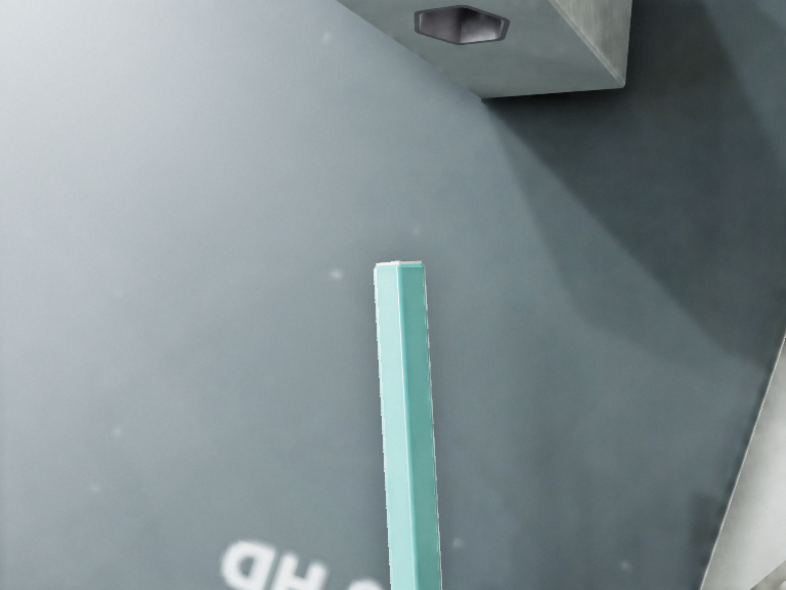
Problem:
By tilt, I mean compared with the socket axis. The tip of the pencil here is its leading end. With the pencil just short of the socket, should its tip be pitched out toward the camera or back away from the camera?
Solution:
Back away from the camera

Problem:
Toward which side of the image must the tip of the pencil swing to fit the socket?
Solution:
Right

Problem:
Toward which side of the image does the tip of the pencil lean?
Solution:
Left

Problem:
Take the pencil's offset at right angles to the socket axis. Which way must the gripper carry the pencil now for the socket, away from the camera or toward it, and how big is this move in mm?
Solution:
Away from the camera, 2.4 mm.

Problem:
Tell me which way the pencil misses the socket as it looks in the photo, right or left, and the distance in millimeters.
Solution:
Left, 5.7 millimeters
